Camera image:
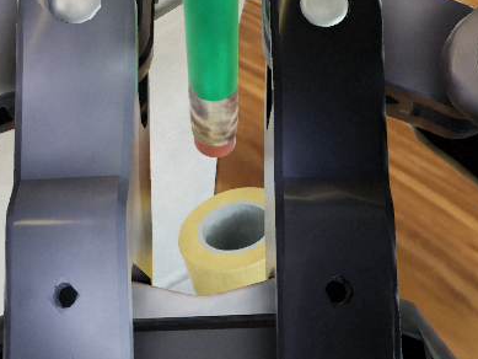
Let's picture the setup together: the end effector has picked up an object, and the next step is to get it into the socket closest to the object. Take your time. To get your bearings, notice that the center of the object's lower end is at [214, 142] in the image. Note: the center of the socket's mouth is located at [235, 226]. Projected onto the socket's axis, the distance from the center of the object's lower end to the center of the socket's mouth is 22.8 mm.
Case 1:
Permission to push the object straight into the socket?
No. Tilt the object's top 6 deg left and 27 deg away from the camera, pivoting on its leading end. Then guide it straight in.
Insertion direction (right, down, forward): [0.19, 0.79, 0.58]
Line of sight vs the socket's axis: 49 deg
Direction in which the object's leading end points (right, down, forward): [-0.06, 0.50, 0.87]
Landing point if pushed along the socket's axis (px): [239, 221]
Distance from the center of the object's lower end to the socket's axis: 1.9 mm
